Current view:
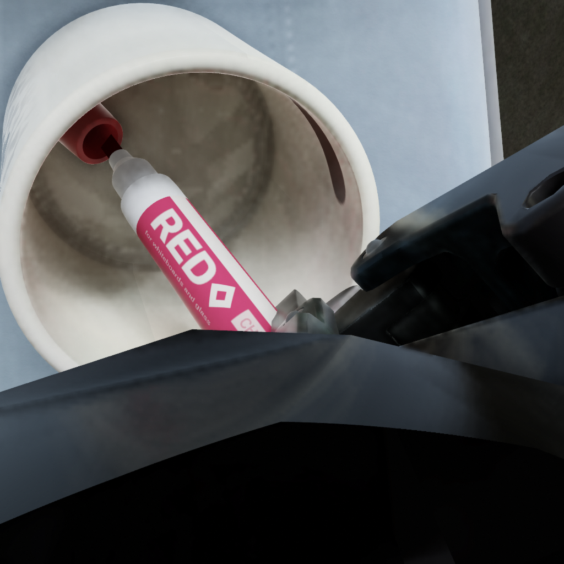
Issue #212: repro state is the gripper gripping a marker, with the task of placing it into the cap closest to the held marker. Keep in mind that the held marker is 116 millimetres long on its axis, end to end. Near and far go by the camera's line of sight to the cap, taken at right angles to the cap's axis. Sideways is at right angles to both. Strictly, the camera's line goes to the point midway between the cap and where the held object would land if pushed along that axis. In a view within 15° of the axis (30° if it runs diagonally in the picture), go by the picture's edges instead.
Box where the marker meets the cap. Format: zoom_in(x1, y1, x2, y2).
zoom_in(0, 10, 230, 240)
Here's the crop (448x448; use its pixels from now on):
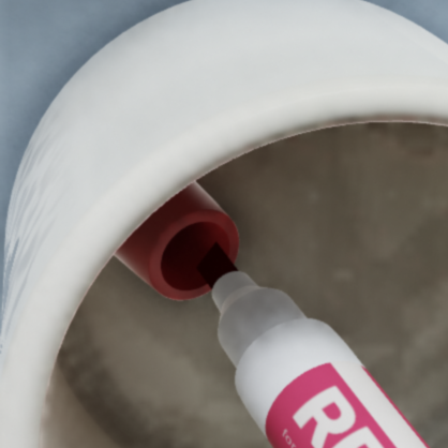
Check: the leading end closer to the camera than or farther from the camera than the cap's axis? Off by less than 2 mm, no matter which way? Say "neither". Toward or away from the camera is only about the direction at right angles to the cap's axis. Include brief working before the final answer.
Leading end at (211, 255), cap at (195, 256)
Gap along the axis ≈ 13.3 mm
Pushed straight in, it lands at (163, 210)
Its miss has a component of 55.5 px closer to the camera
Scale that way ≈ 5.0 px/mm
Offset = 55.5 / 5.0 = 11.1 mm
So: Closer
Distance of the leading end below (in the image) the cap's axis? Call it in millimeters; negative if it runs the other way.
-1.8
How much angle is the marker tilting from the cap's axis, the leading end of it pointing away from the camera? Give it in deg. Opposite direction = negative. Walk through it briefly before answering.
If it were straight, the marker would be seen about 45° from end-on
It's seen about 44° from end-on
Its rear end leans 45 - 44 = 1° closer to the camera, so its leading end points farther from the camera
So: 1
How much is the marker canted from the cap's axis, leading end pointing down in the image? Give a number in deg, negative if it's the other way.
-8
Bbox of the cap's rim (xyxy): [160, 221, 229, 290]
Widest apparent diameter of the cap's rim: 78 px
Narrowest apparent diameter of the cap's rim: 58 px
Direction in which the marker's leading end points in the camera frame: [-0.56, -0.68, 0.47]
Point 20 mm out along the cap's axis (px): (268, 324)
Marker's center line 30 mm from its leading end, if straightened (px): (333, 369)
